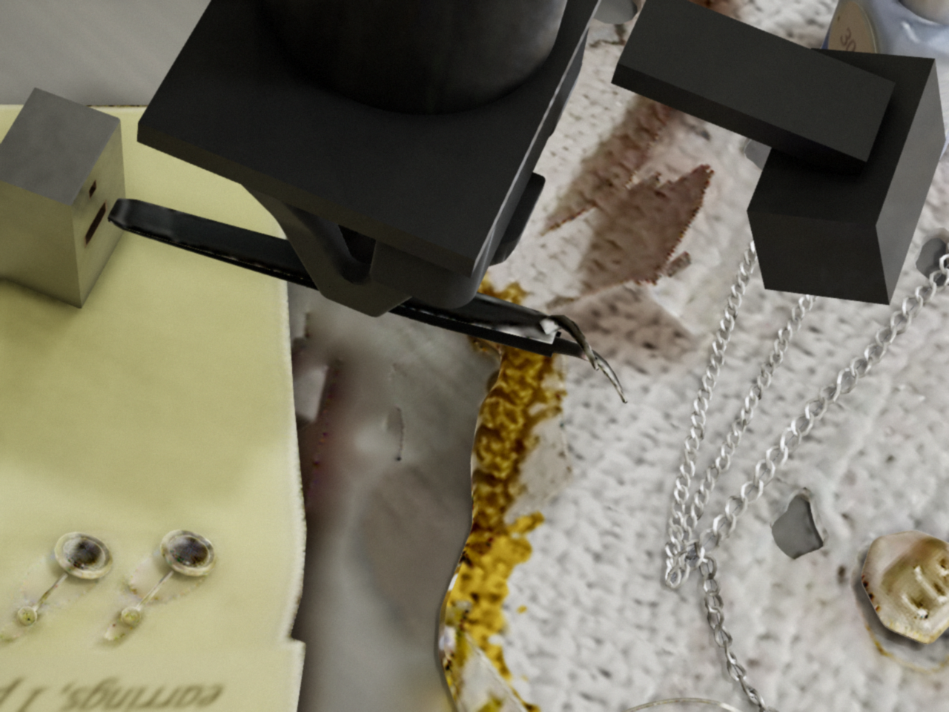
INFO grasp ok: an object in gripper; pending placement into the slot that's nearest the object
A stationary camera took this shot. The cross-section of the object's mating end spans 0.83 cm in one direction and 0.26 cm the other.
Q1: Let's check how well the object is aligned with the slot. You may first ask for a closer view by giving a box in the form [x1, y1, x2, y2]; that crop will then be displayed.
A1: [40, 90, 230, 280]
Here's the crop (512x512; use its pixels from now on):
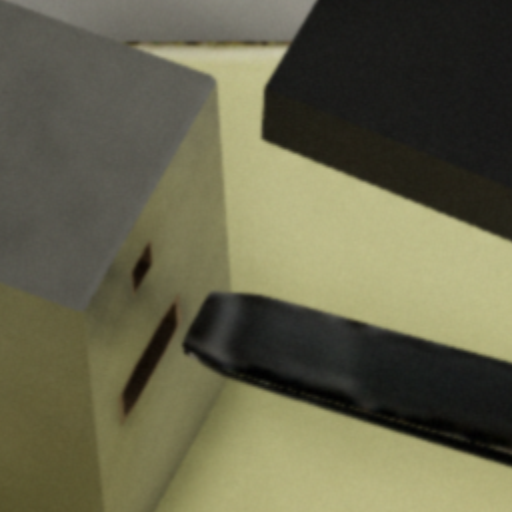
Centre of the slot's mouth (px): (150, 359)
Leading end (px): (197, 322)
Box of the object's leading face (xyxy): [180, 288, 215, 356]
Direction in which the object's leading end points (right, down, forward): [-0.94, -0.28, 0.21]
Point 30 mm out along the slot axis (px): (474, 479)
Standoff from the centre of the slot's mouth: 3 mm
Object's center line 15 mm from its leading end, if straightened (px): (359, 382)
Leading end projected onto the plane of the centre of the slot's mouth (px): (164, 310)
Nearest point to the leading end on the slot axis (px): (183, 371)
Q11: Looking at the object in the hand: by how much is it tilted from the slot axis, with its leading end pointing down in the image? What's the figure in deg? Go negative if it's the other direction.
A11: 4
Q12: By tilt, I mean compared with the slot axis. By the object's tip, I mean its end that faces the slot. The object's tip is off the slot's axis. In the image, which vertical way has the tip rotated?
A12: Down
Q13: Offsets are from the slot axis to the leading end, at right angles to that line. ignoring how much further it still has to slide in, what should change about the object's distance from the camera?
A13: make it farther
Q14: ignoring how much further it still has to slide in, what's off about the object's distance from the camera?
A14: it's too close
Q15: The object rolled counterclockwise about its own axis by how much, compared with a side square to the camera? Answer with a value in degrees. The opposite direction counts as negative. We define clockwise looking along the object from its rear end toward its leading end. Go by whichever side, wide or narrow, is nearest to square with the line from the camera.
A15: -31
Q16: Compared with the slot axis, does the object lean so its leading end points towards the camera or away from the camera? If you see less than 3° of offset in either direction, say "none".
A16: Away
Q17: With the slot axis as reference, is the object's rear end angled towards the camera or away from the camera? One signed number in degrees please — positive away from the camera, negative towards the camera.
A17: -6
